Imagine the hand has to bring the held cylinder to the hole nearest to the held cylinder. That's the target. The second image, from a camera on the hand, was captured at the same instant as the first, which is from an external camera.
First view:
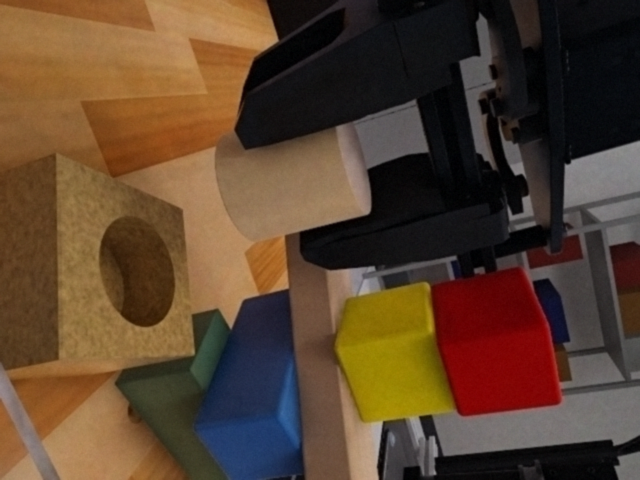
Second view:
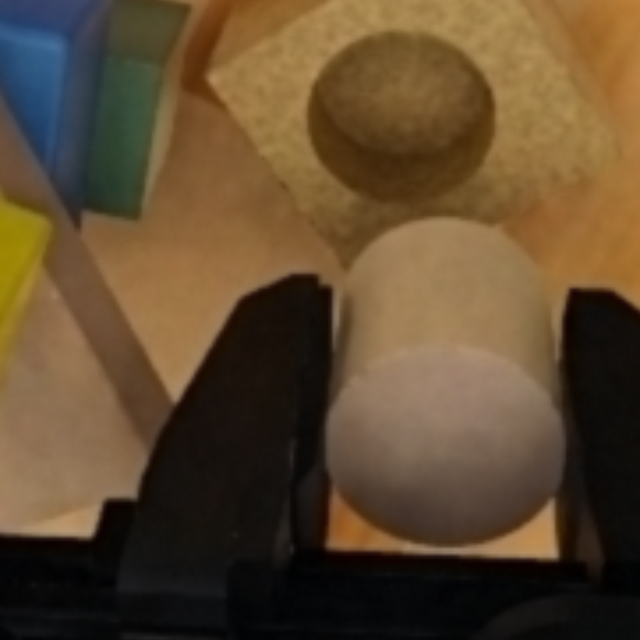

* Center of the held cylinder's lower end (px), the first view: [243, 187]
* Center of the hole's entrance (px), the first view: [140, 270]
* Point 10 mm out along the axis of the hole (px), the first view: [173, 262]
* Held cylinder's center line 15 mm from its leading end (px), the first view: [297, 172]
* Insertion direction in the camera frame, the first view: [-0.93, 0.23, 0.28]
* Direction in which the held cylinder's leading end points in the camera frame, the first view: [-0.94, 0.22, 0.28]
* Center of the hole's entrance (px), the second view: [401, 119]
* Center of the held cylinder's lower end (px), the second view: [444, 308]
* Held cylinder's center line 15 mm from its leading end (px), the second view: [444, 374]
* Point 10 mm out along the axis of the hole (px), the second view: [399, 147]
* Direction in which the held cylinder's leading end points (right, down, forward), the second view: [0.06, -0.37, 0.93]
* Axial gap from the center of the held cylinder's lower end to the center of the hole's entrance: 31 mm
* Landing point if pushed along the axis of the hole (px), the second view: [443, 200]
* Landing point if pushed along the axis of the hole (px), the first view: [141, 217]

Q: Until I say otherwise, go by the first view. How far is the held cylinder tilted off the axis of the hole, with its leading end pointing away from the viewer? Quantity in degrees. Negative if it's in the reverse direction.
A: 0

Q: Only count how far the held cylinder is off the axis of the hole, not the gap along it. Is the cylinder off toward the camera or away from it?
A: away

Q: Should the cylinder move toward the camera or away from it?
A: toward

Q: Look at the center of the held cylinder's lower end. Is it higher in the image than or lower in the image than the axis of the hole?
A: Higher

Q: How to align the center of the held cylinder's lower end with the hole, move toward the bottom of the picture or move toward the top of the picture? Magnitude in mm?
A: Down, 14 mm
